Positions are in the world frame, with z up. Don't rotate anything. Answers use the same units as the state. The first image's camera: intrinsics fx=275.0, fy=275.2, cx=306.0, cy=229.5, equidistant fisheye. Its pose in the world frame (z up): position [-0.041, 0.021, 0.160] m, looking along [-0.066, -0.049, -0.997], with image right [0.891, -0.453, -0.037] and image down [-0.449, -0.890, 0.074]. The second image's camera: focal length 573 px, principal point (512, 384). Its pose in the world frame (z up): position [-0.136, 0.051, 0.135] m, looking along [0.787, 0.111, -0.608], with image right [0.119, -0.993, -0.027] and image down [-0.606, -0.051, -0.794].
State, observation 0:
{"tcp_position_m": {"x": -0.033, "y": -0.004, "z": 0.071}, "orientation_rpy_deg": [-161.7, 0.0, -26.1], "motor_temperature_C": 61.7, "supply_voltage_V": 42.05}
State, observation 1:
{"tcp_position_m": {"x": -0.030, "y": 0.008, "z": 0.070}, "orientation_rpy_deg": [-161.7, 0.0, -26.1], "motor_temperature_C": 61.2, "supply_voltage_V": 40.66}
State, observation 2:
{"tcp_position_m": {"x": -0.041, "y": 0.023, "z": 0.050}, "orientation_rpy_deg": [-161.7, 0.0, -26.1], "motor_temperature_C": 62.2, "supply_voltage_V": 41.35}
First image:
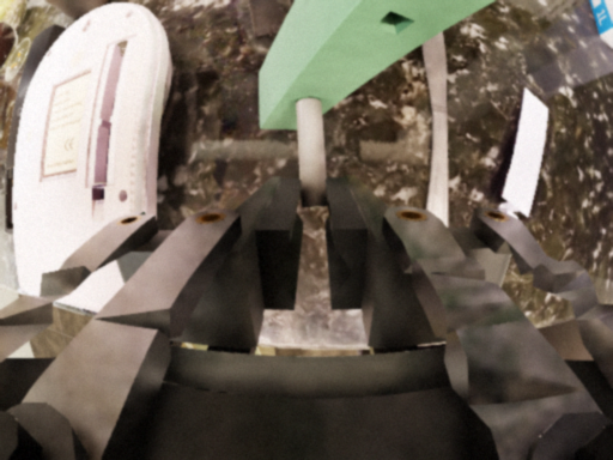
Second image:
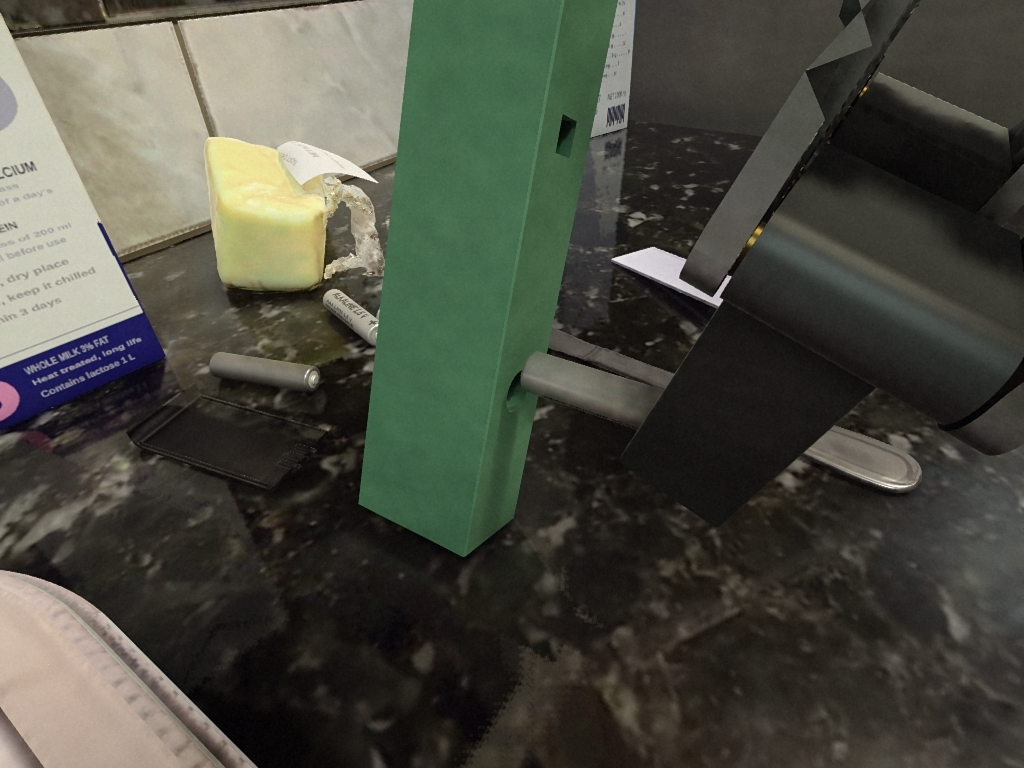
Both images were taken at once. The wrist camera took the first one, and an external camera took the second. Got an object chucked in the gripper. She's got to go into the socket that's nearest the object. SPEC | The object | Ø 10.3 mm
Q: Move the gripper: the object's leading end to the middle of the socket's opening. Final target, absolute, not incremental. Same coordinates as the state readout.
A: {"x": -0.040, "y": 0.026, "z": 0.043}
